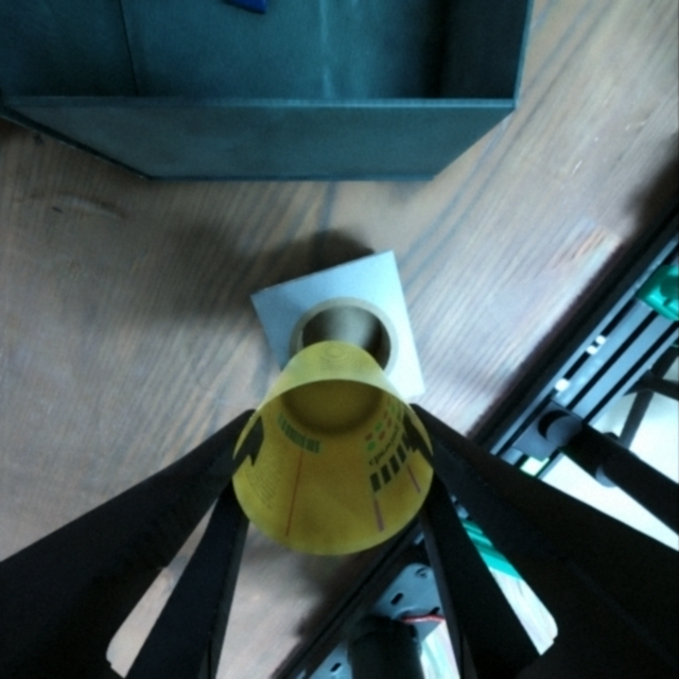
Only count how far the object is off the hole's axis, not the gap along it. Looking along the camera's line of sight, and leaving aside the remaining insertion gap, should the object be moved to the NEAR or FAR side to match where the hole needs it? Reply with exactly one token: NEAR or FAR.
NEAR
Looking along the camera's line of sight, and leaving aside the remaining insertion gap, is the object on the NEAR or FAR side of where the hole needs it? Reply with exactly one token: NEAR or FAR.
FAR
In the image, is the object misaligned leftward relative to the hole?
Yes
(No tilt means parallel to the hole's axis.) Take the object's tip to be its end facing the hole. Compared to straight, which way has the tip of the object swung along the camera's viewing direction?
Away from the camera
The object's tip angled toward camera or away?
away
